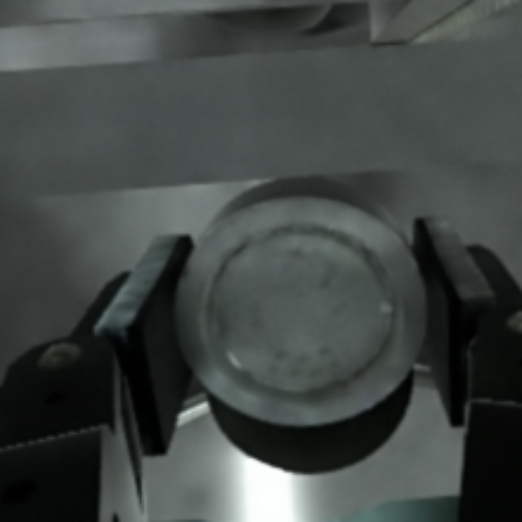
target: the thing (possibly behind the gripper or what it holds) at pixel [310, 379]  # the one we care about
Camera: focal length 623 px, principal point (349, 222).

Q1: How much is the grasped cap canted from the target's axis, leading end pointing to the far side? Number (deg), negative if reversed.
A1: -8

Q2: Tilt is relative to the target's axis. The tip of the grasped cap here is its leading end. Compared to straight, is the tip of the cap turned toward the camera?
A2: Yes

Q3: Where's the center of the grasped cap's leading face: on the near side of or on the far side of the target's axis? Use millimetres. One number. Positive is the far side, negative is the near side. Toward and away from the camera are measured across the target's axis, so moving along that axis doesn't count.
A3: -20.4

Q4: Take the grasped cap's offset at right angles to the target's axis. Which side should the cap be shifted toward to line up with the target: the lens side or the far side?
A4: the far side

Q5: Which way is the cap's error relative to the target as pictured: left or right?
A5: Left

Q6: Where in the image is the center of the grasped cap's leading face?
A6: (304, 286)

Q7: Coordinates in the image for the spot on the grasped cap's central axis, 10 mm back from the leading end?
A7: (303, 311)

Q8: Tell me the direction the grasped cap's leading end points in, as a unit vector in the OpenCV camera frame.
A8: [-0.05, -0.32, 0.95]

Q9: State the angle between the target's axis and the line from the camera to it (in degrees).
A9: 25

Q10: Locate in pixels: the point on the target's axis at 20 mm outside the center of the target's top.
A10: (311, 432)

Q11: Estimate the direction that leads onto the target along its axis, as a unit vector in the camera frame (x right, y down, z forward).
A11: [-0.07, -0.18, 0.98]

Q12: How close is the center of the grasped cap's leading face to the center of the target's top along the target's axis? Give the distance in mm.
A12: 5.3 mm

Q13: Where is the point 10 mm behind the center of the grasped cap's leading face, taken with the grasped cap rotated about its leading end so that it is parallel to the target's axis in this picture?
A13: (304, 303)

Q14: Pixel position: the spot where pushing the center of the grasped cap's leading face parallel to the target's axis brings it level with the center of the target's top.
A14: (304, 278)
